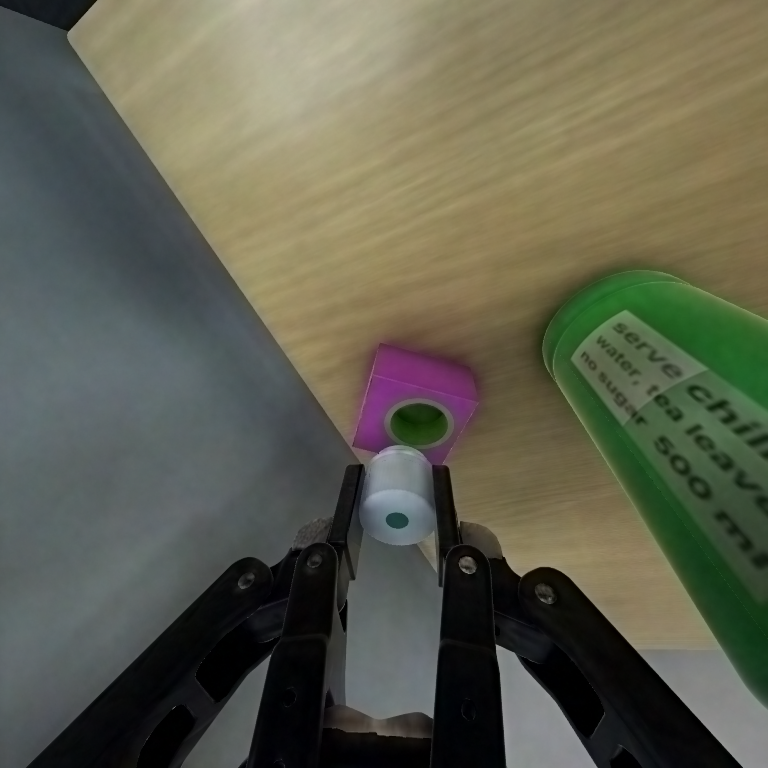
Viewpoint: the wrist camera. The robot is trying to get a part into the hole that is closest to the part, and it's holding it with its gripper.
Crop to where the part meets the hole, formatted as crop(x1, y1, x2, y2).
crop(240, 360, 510, 630)
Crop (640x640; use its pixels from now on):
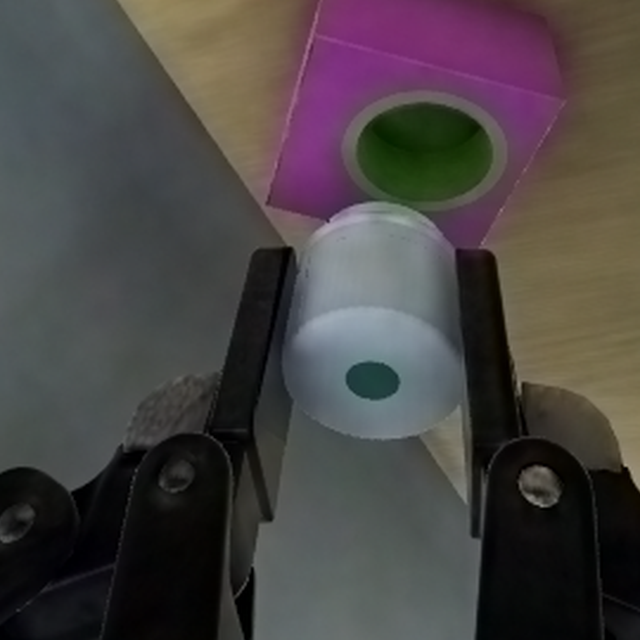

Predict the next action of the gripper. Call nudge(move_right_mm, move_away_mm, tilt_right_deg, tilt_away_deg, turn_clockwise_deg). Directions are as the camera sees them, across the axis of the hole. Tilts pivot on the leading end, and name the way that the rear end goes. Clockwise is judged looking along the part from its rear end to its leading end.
nudge(8.1, 4.1, 0, 10, 0)

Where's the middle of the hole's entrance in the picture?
x=423, y=155

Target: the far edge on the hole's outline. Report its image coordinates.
x=421, y=202

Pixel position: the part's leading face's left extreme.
x=315, y=250

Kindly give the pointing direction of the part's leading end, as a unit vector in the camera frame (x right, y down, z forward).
[0.10, -0.45, 0.89]

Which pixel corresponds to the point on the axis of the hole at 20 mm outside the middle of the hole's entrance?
x=423, y=221

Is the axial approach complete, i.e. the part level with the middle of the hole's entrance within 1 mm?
no

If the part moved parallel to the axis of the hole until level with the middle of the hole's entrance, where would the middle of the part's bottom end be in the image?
x=388, y=140

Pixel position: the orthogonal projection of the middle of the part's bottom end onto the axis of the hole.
x=422, y=270
